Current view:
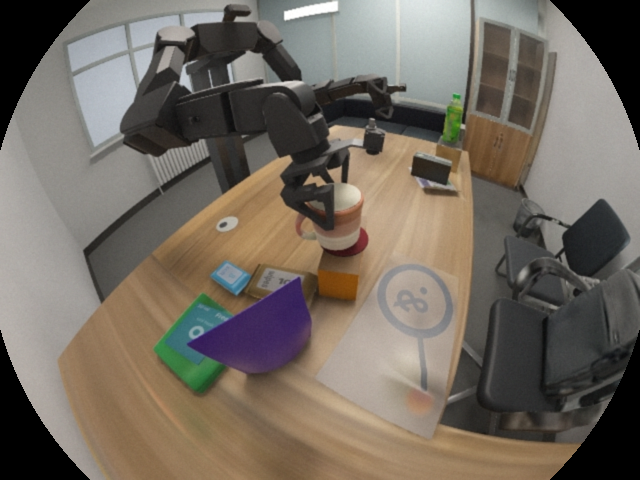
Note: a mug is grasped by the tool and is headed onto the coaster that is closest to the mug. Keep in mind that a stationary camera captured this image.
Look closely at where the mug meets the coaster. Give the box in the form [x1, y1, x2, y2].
[290, 180, 390, 280]
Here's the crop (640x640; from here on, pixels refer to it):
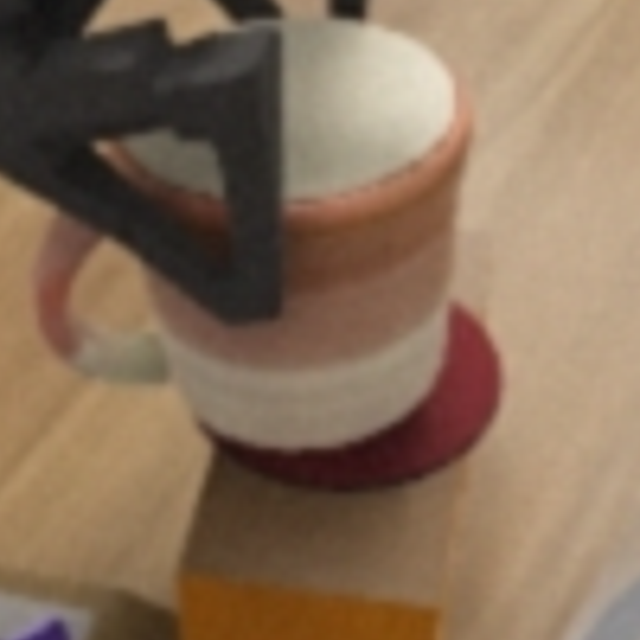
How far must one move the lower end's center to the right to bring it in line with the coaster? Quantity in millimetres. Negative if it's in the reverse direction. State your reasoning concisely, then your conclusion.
Lower end at [305, 354], coaster at [343, 368]
Gap along the axis ≈ 13.5 mm
Pushed straight on, it lands at [306, 390]
Its miss has a component of 37.2 px to the left
Scale that way ≈ 3.54 px/mm
Offset = 37.2 / 3.54 = 10.5 mm
Answer: 10.5
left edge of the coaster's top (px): [183, 367]
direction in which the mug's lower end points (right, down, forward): [0.11, 0.73, 0.68]
